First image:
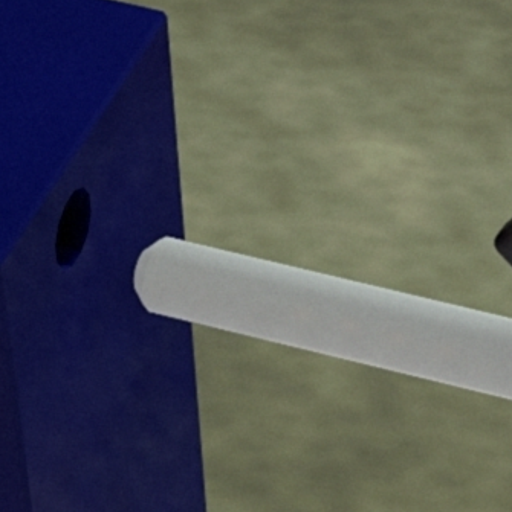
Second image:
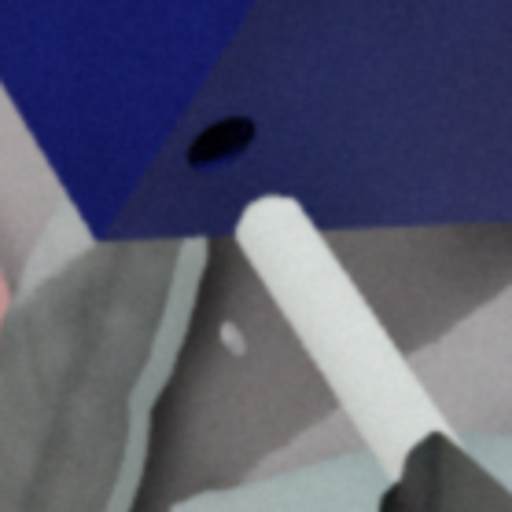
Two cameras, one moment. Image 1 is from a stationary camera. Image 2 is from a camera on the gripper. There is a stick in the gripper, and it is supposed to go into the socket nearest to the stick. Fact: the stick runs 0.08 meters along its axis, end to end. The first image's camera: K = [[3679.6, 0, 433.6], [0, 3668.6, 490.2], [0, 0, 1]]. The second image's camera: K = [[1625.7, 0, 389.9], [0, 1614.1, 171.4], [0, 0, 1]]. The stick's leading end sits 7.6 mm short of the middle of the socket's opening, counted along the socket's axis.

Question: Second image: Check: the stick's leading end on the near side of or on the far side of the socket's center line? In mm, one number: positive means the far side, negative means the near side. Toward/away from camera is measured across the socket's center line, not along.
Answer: +2.2
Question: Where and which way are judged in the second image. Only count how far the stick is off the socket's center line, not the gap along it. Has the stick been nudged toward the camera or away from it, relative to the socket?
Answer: Away from it
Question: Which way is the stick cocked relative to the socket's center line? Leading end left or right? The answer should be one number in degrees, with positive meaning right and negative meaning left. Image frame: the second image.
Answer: 0
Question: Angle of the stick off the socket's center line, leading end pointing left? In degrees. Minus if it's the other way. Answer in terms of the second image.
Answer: 0
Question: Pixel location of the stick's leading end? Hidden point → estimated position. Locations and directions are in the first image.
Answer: (142, 270)
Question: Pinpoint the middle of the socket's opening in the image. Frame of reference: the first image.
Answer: (73, 228)
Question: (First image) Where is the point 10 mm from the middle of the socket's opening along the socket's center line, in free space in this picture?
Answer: (173, 253)
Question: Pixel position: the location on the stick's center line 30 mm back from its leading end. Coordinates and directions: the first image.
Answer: (451, 344)
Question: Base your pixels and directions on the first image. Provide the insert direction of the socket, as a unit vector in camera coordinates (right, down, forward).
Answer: [-0.94, -0.24, 0.25]
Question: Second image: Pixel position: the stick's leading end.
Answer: (260, 210)
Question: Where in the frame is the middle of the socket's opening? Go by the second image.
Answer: (221, 144)
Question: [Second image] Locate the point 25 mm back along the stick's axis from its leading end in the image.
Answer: (390, 407)
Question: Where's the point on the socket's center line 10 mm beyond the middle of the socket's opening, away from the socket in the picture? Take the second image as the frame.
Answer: (270, 216)
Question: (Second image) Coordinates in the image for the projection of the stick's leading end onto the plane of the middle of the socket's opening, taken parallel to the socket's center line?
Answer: (223, 156)
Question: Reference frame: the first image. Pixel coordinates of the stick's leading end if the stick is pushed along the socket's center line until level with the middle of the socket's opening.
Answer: (66, 251)
